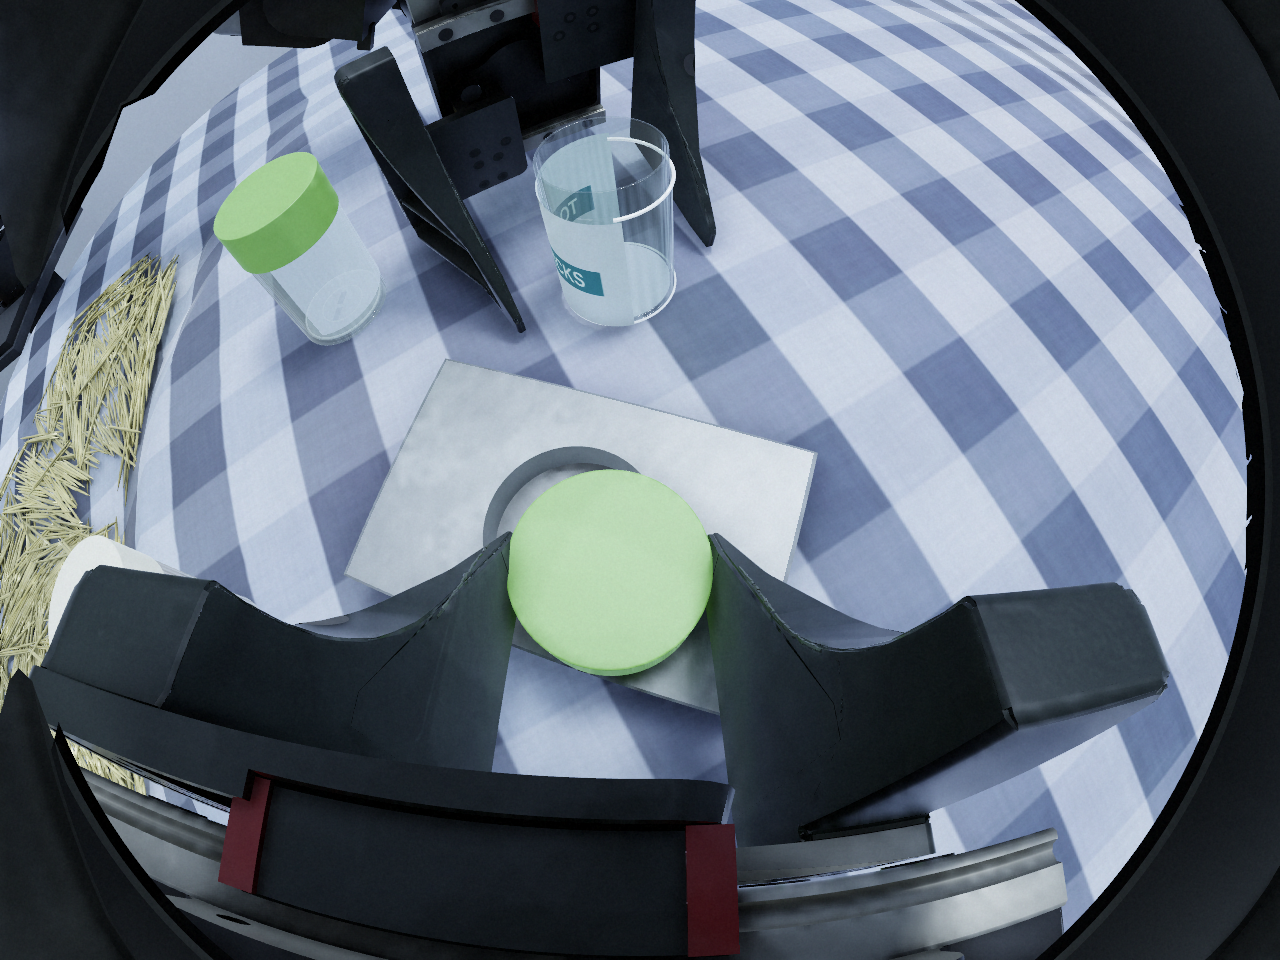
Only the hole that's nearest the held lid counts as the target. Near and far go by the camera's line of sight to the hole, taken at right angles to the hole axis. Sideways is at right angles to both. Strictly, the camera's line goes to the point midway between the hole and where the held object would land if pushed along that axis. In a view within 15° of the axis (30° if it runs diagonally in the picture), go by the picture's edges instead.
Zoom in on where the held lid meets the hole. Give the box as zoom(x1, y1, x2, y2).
zoom(310, 310, 870, 870)
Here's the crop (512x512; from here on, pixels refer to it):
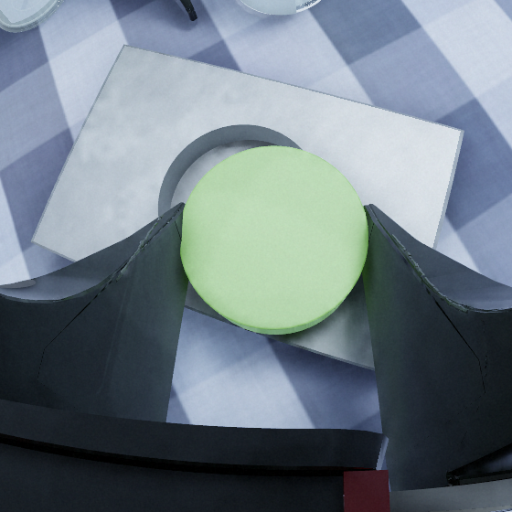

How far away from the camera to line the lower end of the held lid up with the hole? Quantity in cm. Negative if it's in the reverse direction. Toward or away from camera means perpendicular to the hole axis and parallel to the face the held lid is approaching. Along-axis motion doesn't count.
2.19

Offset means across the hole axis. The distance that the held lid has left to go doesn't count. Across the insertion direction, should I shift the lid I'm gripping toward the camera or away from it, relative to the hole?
I should shift it away from the camera.

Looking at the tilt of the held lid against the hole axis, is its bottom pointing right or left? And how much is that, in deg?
Left, 5°

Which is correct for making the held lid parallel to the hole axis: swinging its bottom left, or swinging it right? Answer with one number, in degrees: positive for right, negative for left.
5

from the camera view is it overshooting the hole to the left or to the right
to the right
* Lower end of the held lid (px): (275, 251)
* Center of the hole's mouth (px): (237, 200)
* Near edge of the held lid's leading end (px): (319, 322)
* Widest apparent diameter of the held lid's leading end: 166 px
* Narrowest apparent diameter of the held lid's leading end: 160 px
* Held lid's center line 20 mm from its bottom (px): (273, 234)
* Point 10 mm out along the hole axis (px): (231, 191)
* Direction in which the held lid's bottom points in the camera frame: [-0.02, 0.39, 0.92]
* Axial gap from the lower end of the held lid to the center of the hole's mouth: 0.56 cm
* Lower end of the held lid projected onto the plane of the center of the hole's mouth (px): (277, 254)
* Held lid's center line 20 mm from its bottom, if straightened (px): (266, 235)
